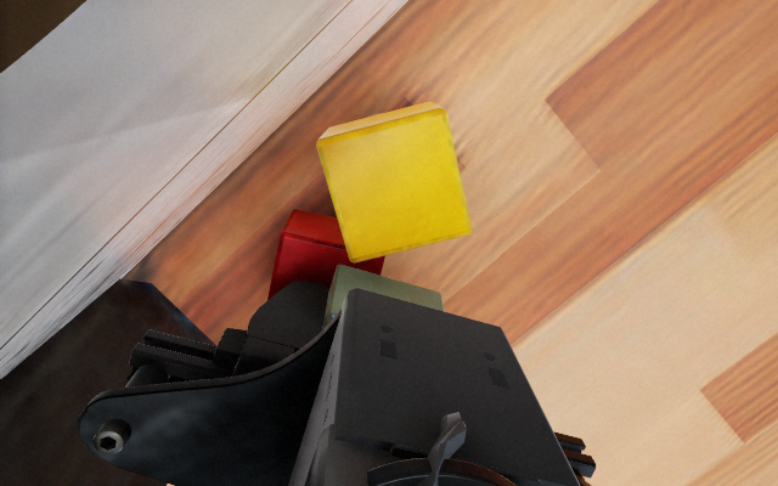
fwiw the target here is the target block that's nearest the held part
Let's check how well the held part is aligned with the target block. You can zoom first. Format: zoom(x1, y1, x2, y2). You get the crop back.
zoom(210, 140, 550, 480)
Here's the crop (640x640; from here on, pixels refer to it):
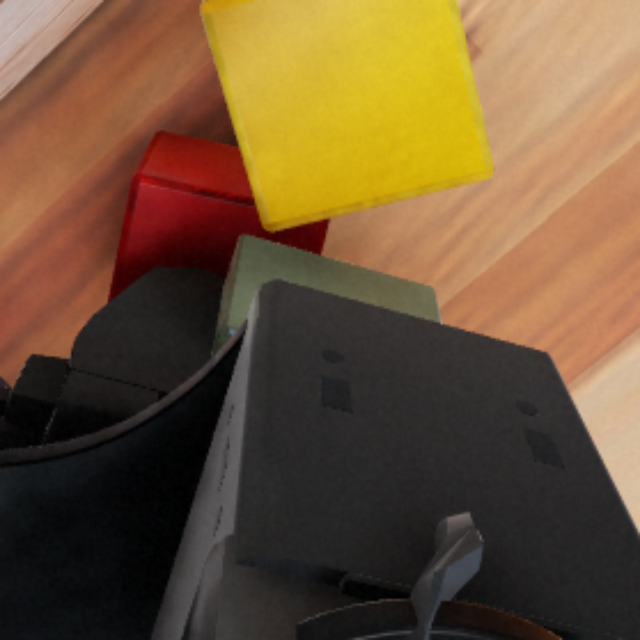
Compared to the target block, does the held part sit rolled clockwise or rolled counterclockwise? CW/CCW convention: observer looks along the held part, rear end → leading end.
Clockwise
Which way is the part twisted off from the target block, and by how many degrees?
Clockwise, 4°
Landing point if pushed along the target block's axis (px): (309,323)
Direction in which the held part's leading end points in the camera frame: [-0.01, -0.36, 0.93]
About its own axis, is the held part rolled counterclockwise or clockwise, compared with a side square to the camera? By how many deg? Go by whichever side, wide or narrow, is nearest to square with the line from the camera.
15 degrees clockwise
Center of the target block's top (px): (212,285)
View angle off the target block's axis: 22 degrees
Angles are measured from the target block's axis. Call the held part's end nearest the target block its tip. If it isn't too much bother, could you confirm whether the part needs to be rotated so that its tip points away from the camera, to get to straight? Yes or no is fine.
Yes
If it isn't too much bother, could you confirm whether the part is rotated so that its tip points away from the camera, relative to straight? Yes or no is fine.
No
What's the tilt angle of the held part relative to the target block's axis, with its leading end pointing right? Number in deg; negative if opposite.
+1
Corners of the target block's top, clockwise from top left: (131,173), (331,216), (288,391), (96,353)
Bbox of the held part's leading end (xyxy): [187, 230, 437, 451]
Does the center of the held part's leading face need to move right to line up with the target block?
No
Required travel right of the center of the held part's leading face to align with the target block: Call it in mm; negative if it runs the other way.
-15.1
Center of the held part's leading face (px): (309,345)
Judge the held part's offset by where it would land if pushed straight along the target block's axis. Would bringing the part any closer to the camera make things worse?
No
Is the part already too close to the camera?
No
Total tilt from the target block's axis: 5 degrees
